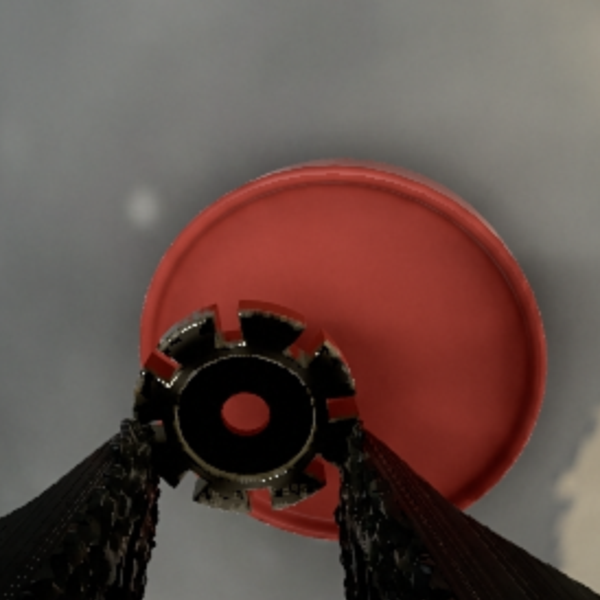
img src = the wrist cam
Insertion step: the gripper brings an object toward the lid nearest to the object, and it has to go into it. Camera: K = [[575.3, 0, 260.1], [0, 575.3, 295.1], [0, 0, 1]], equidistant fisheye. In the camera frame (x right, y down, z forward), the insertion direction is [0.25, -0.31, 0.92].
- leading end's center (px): [246, 402]
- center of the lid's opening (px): [333, 384]
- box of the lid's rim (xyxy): [148, 183, 535, 535]
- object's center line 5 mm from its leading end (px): [245, 415]
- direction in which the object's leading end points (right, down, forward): [0.01, -0.26, 0.97]
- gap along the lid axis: 26.1 mm
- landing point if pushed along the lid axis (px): [280, 343]
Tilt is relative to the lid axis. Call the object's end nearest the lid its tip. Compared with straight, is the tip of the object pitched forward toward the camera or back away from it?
The tip is pitched back away from the camera.
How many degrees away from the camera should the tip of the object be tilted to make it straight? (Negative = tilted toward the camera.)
-9°
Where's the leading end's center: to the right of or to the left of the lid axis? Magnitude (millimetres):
13.8 mm left
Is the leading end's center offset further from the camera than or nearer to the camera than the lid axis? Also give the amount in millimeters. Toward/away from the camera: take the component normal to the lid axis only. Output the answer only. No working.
3.9 mm nearer
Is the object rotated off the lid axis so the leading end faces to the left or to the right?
left
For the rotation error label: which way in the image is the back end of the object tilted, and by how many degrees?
Right, 12°
